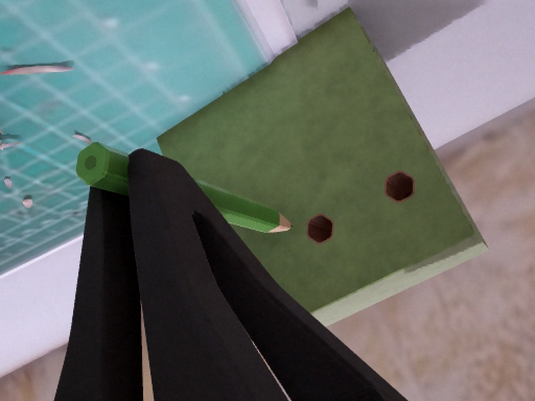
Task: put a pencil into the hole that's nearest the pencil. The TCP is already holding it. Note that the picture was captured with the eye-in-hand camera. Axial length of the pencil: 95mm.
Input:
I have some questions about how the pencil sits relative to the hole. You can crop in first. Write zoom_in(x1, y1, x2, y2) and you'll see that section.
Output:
zoom_in(230, 160, 340, 270)
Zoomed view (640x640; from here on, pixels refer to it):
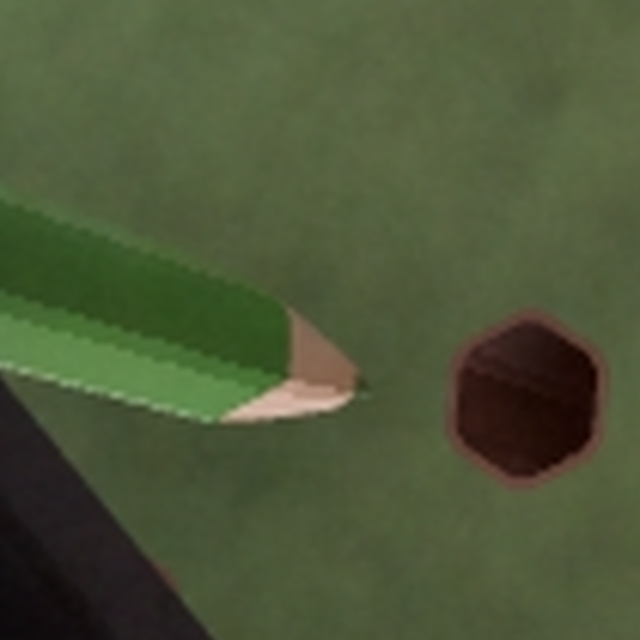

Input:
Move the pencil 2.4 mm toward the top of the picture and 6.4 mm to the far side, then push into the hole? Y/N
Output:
No. That move goes the wrong way. Shift the pencil 2.4 mm toward the top of the picture and 6.4 mm to the near side. Then slide it straight in.
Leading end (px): (368, 392)
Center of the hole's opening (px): (526, 399)
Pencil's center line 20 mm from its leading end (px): (219, 344)
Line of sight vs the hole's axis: 21 deg
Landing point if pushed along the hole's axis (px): (414, 406)
